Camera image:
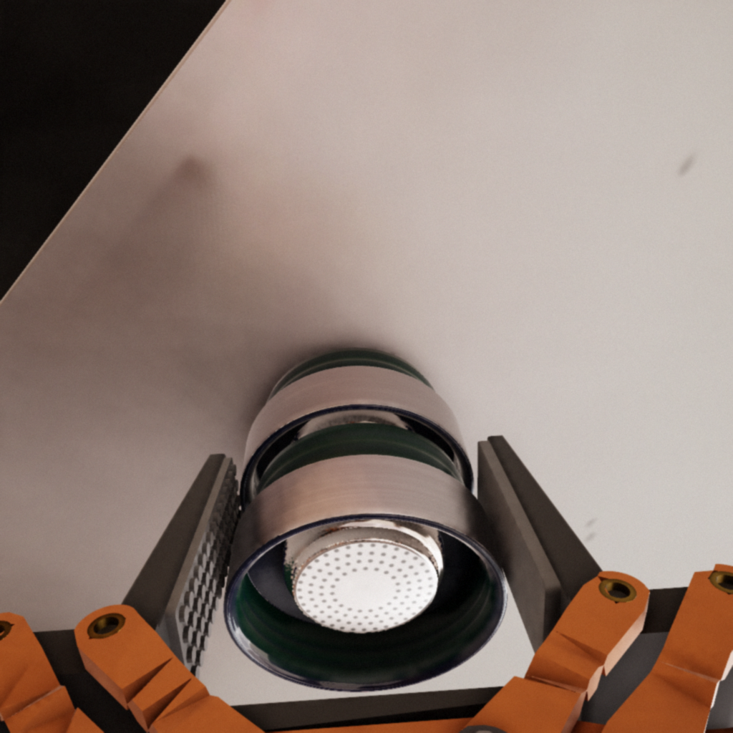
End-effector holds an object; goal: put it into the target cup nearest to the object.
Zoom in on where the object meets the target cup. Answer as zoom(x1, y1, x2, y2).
zoom(160, 280, 570, 690)
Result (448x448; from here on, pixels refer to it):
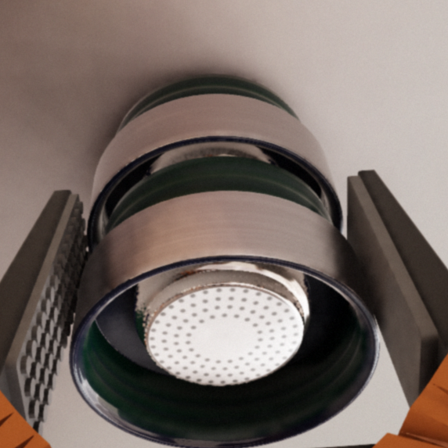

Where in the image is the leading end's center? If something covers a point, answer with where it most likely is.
[218, 242]

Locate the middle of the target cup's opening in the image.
[216, 240]

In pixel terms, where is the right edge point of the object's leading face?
[330, 235]

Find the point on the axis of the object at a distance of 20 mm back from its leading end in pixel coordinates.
[222, 303]

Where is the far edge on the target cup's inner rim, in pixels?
[222, 321]

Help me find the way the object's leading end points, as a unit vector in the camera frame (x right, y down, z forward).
[-0.05, -0.55, 0.83]

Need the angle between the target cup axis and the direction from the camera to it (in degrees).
45

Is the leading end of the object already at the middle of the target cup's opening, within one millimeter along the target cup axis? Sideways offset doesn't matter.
Yes

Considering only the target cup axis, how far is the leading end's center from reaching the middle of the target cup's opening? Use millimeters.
0.9 mm

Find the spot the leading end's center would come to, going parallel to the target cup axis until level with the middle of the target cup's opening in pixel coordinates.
[218, 240]

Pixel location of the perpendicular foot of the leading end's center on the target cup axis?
[216, 242]

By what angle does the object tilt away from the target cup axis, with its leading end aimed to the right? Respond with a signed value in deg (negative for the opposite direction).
1

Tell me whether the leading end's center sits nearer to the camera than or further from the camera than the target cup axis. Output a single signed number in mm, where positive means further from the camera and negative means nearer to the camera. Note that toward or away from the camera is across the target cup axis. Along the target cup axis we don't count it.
0.2
